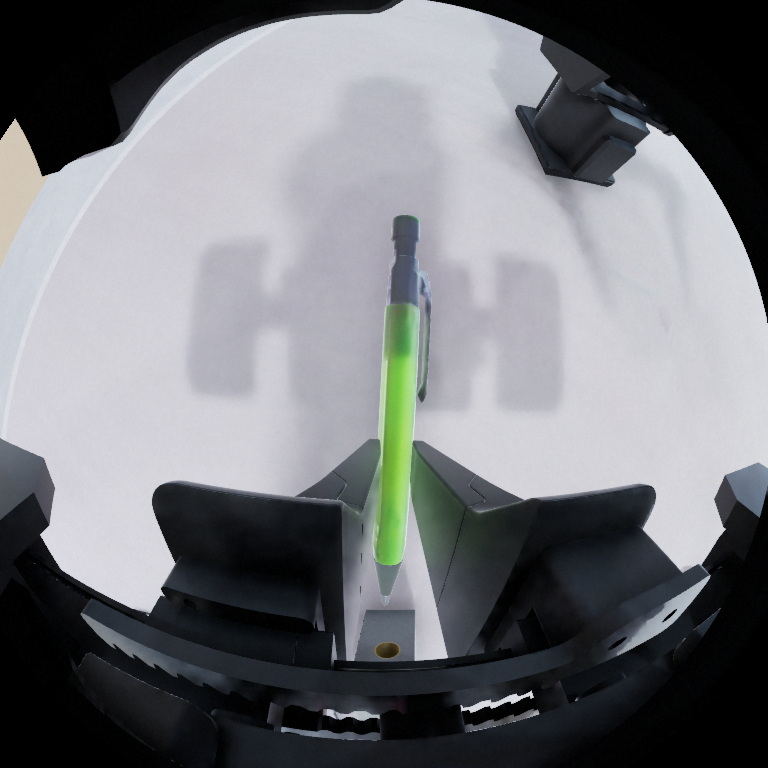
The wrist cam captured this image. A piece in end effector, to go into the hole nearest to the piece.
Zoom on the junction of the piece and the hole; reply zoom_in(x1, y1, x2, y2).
zoom_in(300, 550, 440, 690)
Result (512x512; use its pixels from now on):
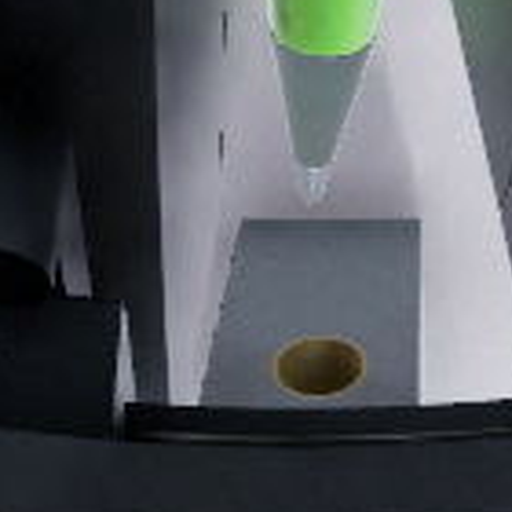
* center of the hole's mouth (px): (319, 366)
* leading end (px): (309, 206)
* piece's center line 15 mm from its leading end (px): (317, 109)
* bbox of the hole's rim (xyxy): [275, 338, 363, 395]
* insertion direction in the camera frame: [0.06, 1.00, -0.03]
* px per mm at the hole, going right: 8.1
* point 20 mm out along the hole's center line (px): (309, 259)
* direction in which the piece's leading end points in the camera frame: [-0.05, 1.00, 0.01]
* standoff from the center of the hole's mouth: 26.6 mm
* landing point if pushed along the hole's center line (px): (322, 353)

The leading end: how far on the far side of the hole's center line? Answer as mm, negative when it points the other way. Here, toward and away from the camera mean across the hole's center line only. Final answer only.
+2.4

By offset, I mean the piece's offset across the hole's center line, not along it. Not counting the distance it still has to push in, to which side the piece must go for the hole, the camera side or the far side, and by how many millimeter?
To the camera side, 2.4 mm.

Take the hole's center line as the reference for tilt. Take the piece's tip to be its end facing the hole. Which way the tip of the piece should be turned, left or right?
It should be turned to the right.

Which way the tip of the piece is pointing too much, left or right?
It points too much to the left.

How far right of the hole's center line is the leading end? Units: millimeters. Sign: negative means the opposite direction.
+0.6

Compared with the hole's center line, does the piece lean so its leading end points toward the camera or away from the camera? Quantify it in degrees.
2° away
